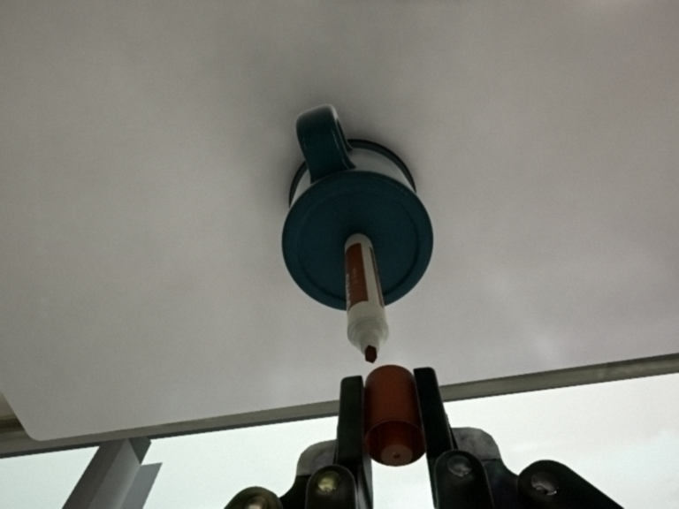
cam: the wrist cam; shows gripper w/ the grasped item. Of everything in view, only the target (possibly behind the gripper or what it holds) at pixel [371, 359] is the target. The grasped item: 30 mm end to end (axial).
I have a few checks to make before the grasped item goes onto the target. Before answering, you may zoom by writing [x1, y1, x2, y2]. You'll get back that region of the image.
[320, 330, 450, 460]
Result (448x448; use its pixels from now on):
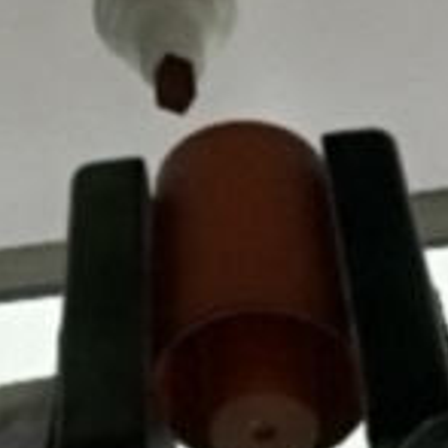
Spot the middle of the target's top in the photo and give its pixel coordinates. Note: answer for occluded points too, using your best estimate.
[177, 101]
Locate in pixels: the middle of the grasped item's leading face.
[243, 190]
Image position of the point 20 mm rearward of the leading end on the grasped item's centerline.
[255, 339]
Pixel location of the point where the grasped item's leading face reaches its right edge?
[333, 183]
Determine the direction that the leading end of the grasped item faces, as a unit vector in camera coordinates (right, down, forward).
[0.05, -0.40, 0.92]
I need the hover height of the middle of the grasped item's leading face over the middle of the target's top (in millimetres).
15.9
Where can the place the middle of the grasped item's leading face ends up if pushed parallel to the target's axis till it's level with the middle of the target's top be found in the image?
[227, 94]
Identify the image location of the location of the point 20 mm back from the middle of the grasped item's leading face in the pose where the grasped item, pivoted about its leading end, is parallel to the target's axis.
[268, 341]
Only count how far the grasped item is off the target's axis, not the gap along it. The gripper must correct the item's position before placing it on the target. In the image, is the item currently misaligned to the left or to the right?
To the right
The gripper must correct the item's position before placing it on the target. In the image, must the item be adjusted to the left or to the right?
To the left
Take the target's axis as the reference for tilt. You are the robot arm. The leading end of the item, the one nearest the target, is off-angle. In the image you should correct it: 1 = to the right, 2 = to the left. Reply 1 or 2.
2
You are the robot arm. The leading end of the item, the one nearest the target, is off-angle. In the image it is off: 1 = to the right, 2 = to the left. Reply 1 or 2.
1
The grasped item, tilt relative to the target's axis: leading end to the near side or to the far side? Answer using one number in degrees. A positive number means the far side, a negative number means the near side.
+1
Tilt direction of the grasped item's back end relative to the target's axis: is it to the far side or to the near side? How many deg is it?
1° to the near side
